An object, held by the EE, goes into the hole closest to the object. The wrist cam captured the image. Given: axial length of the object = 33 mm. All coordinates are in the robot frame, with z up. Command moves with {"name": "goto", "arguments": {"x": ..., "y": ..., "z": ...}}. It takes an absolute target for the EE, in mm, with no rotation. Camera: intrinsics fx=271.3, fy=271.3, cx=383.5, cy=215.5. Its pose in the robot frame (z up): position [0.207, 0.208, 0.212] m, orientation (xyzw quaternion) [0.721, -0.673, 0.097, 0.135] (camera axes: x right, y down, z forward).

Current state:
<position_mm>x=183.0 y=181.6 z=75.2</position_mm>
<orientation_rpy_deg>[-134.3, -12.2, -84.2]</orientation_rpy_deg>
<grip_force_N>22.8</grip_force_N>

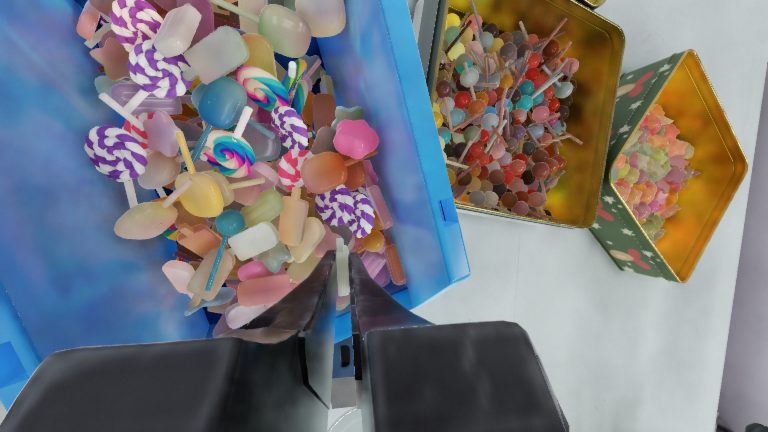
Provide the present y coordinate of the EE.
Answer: 181.6
